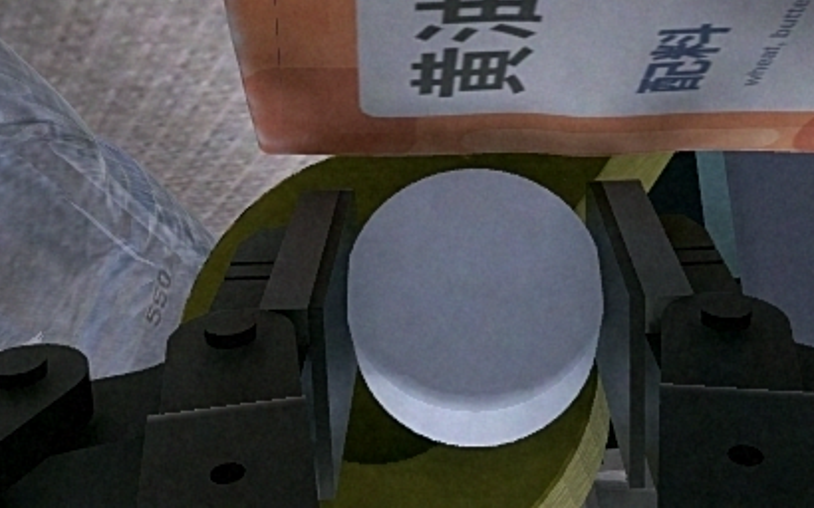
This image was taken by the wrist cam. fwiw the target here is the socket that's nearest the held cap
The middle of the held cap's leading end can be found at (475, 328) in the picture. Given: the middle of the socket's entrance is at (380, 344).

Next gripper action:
Swing the held cap's tail end 7.5° to the left and 8.3° toward the bottom of the picture, pivoting on its leading end. Move the held cap 16 mm to the left and 2 mm toward the top of the picture. Then slide it straight in.
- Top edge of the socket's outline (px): (384, 234)
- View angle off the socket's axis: 19.1°
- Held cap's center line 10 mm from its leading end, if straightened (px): (464, 306)
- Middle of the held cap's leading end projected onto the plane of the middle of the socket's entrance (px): (489, 353)
